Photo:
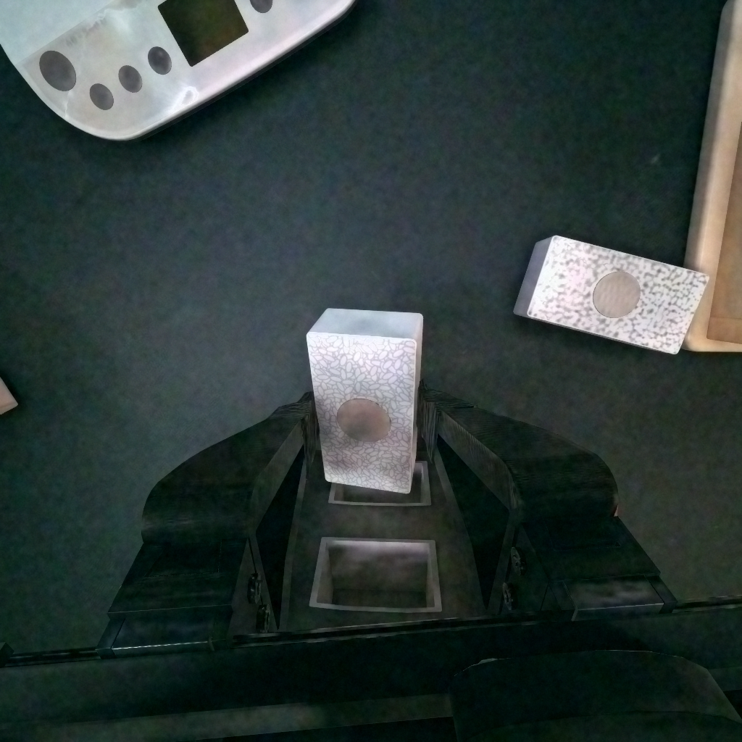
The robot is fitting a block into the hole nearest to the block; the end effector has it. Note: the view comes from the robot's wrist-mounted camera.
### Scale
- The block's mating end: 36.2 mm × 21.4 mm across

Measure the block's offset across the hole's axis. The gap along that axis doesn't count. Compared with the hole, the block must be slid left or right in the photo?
Right

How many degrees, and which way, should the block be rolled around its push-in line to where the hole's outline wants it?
9° counterclockwise.

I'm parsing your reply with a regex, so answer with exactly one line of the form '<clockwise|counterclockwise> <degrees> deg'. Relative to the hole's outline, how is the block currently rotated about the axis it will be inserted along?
clockwise 9 deg

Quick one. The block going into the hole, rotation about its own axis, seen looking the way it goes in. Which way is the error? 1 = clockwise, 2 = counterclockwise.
1

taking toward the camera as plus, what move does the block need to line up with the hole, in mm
+2.6 mm

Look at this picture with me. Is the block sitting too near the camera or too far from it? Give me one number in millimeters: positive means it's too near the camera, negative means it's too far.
-2.6 mm
